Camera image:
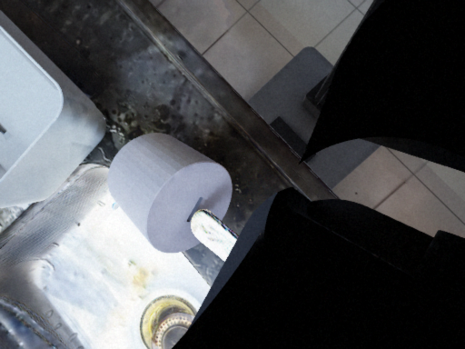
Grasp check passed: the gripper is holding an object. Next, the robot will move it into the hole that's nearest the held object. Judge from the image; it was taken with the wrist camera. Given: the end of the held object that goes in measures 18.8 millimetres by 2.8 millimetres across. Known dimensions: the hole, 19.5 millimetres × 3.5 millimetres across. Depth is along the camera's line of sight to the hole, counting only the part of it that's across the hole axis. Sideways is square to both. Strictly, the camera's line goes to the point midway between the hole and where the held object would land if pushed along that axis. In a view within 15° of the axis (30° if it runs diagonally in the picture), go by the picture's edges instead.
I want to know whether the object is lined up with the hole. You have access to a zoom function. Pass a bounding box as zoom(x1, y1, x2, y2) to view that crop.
zoom(160, 170, 260, 270)
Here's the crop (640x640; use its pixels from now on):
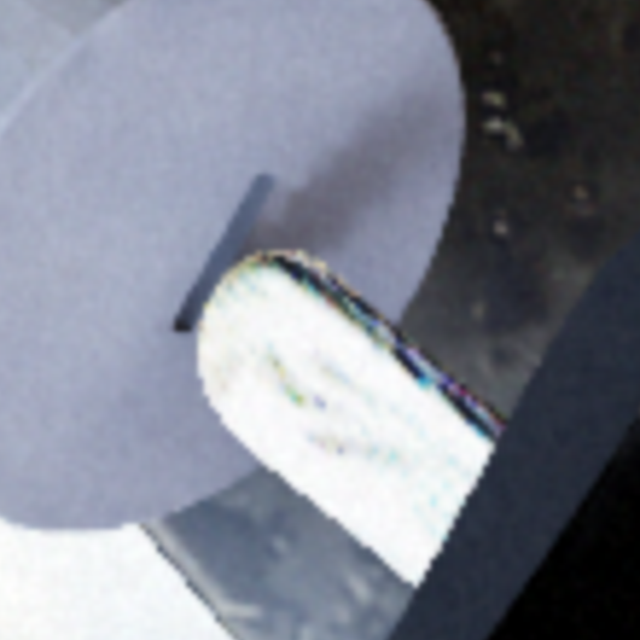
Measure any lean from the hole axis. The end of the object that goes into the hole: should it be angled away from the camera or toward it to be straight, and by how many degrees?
Toward the camera, 5.2°
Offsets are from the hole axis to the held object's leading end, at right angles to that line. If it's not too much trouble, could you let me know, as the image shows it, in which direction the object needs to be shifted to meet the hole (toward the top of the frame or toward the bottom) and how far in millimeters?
Toward the top of the frame, 3.7 mm
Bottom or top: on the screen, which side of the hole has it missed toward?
bottom
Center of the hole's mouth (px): (224, 252)
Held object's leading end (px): (217, 294)
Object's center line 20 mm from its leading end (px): (329, 391)
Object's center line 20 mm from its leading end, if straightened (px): (338, 399)
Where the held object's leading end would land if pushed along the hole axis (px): (211, 288)
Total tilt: 5.2°
